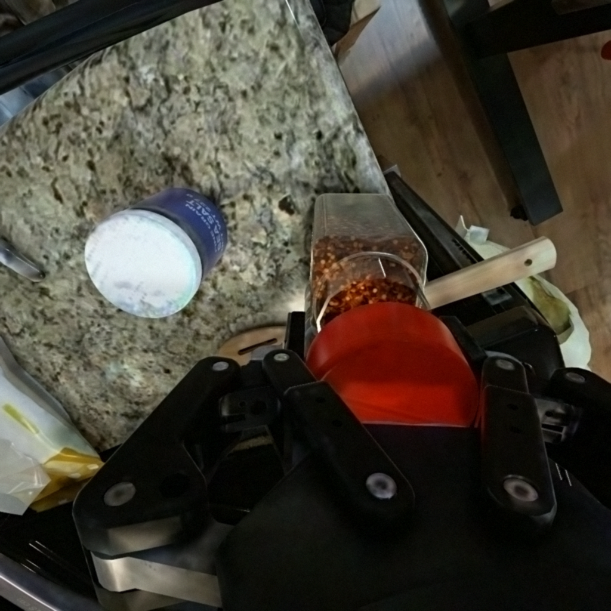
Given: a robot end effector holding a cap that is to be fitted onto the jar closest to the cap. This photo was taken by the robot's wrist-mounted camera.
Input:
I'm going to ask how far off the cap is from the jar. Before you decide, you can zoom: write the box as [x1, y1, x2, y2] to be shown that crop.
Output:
[270, 210, 520, 460]
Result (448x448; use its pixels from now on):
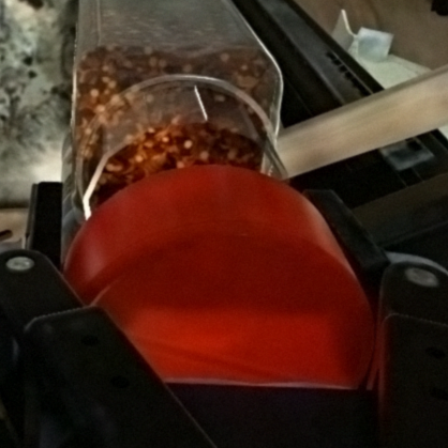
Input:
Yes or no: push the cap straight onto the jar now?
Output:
Yes. It's lined up and straight, so guide it straight on.
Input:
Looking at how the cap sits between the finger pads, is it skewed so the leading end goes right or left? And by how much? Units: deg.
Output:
1° right
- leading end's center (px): (197, 284)
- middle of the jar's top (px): (186, 210)
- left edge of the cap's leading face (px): (66, 310)
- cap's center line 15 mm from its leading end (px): (209, 334)
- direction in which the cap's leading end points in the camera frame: [0.03, -0.47, 0.88]
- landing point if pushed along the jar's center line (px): (181, 212)
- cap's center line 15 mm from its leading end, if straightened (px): (208, 334)
